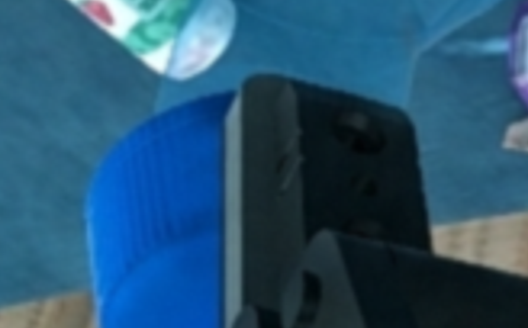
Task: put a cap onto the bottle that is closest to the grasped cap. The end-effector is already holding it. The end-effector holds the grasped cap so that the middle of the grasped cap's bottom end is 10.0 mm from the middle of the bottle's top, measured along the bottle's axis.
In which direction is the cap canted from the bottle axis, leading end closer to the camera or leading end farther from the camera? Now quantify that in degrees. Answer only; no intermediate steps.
Farther, 15°
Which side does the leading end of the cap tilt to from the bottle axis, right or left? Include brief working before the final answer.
Leading end at (238, 195)
10 mm back along its center line: (250, 254)
If it were straight, that would be at (220, 261)
The difference has a component of 27.1 px right
At about 7.72 px/mm, that's 27.1 / 7.72 = 3.5 mm
Its rear end leans asin(3.5 / 10) = 20° that way, so its leading end points left
Final answer: Left
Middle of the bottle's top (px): (272, 137)
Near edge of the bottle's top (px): (291, 71)
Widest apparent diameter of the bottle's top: 244 px
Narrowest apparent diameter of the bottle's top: 126 px
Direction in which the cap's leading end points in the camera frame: [-0.17, -0.71, 0.68]
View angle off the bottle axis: 59°
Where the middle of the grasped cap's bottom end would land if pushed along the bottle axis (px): (255, 134)
